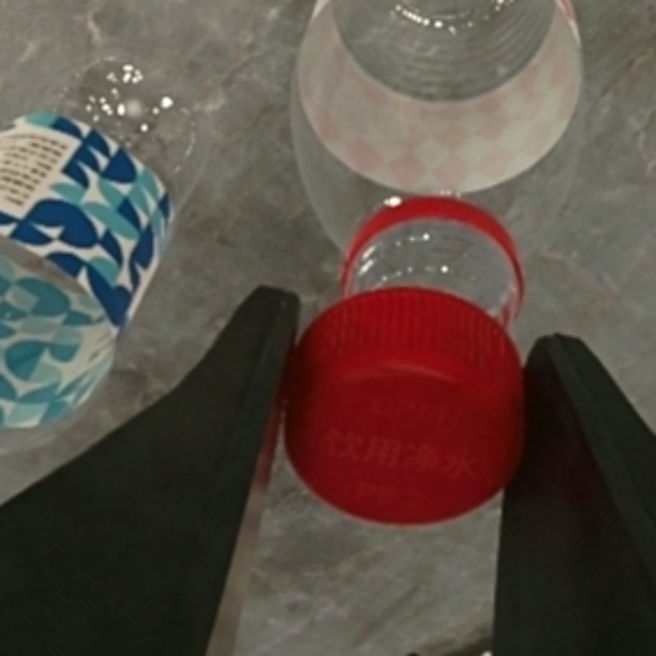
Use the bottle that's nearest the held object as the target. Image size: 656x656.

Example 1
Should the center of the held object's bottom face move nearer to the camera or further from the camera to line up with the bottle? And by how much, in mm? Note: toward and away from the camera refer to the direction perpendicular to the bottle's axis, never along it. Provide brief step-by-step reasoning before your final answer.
Leading end at (406, 378), bottle at (430, 337)
Gap along the axis ≈ 19.2 mm
Pushed straight on, it lands at (412, 292)
Its miss has a component of 44.0 px nearer to the camera
Scale that way ≈ 5.76 px/mm
Offset = 44.0 / 5.76 = 7.6 mm
So: further, 7.6 mm
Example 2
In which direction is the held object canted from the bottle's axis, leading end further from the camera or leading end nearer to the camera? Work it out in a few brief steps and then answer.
If it were straight, the held object would be seen about 39° from end-on
It's seen about 42° from end-on
Its back end leans 42 - 39 = 3° further from the camera, so its leading end points nearer to the camera
So: nearer
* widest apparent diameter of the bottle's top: 166 px
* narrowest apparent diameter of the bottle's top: 133 px
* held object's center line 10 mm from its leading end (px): (403, 437)
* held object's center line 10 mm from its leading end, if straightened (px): (403, 433)
